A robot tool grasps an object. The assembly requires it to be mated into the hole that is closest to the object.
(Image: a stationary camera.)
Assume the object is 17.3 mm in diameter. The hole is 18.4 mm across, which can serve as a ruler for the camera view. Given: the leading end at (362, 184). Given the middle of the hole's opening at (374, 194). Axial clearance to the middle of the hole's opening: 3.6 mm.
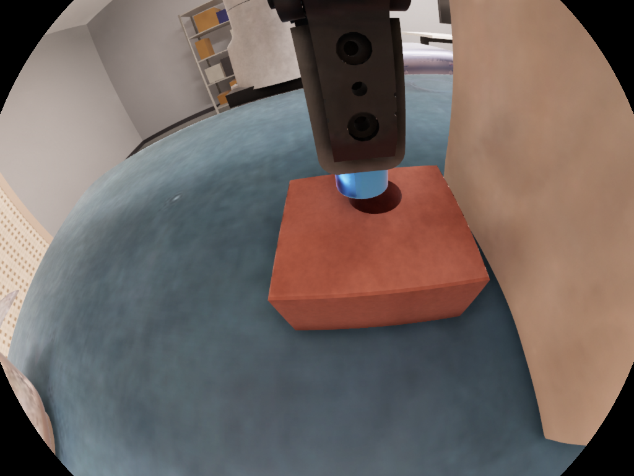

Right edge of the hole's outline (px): (401, 193)
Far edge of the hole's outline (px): (373, 178)
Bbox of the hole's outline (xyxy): [348, 178, 401, 213]
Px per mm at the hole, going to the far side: 1.9
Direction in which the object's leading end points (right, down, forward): [0.18, 0.69, 0.70]
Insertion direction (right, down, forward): [0.20, 0.63, 0.75]
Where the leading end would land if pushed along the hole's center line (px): (363, 192)
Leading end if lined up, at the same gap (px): (374, 186)
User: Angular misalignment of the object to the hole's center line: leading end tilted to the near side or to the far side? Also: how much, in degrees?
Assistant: Near side, 5°
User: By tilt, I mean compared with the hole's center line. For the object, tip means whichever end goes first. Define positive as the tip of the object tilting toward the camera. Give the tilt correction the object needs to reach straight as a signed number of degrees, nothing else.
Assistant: -5
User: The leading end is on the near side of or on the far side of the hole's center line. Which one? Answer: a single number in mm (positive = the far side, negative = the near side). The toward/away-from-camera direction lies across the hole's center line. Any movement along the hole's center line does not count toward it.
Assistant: 1.4
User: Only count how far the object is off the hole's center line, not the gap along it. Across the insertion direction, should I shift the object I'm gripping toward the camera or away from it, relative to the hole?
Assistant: I should shift it toward the camera.
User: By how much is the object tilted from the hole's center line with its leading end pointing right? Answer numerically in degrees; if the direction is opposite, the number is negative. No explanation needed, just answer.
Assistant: -1
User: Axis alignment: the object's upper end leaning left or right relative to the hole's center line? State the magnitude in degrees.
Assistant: Right, 1°
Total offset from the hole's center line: 4.3 mm
